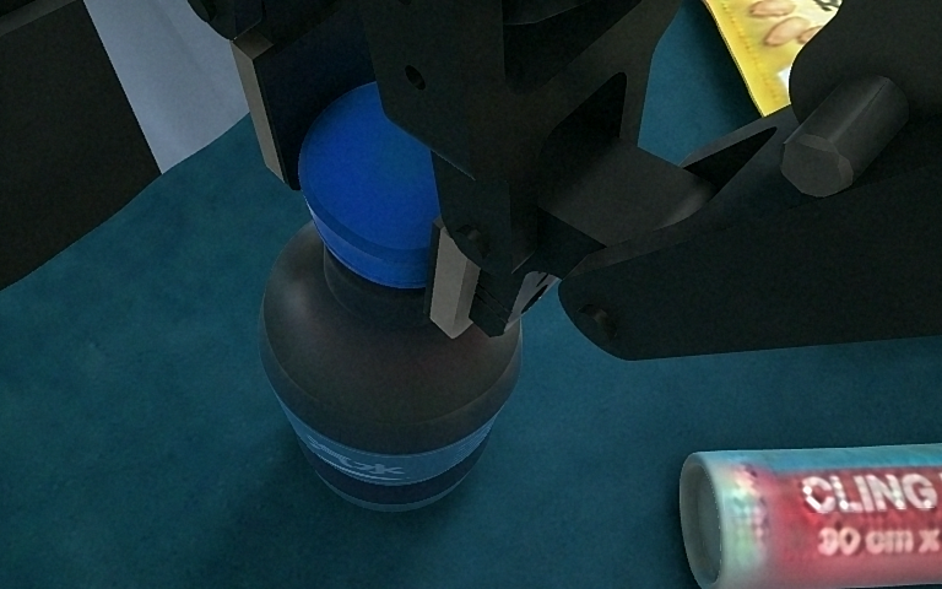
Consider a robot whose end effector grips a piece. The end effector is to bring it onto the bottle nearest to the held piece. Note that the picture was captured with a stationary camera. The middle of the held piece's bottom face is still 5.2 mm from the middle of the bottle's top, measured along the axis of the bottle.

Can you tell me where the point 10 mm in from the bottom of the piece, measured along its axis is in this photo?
(400, 175)
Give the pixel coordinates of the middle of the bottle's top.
(399, 225)
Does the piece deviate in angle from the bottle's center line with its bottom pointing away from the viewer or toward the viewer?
Away
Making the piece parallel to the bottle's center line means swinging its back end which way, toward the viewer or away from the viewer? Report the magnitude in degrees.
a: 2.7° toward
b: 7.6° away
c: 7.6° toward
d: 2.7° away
b
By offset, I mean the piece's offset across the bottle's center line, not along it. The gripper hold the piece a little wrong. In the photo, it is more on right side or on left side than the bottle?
Right side
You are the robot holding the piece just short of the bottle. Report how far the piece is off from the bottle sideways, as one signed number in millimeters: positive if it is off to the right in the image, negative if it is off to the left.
+1.0 mm
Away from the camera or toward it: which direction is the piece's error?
Away from the camera.
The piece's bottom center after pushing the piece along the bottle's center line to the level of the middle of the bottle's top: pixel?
(405, 215)
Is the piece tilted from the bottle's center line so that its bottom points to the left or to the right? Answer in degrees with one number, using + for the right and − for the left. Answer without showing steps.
6.3
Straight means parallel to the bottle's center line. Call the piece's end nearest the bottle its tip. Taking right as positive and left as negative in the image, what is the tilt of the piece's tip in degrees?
6.3°
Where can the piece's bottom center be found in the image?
(405, 200)
